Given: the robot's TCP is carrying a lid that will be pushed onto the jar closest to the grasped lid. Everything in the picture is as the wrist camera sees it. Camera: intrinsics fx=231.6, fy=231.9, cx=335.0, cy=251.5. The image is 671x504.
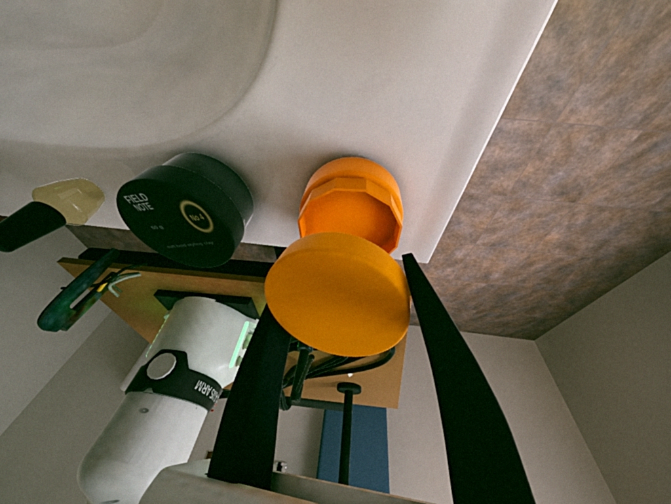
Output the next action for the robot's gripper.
Tilt the lid's back end 8° to the right and 10° away from the viewer, pivoting on its leading end. Move the lid 1.5 mm to the right and 7.9 mm toward the viewer. Then push it straight on.
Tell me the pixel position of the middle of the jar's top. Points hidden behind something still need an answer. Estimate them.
(348, 234)
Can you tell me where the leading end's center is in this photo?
(339, 290)
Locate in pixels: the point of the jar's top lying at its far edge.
(344, 268)
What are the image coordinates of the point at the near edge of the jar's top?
(353, 187)
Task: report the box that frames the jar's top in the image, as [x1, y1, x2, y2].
[298, 188, 402, 268]
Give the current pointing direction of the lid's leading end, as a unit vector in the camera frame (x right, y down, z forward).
[0.24, -0.55, 0.80]
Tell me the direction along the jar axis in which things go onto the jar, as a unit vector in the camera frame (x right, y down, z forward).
[0.11, -0.70, 0.70]
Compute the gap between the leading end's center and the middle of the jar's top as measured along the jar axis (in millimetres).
38.0
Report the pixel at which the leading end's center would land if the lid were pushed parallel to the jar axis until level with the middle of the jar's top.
(345, 243)
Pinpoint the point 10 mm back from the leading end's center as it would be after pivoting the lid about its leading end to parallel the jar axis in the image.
(337, 305)
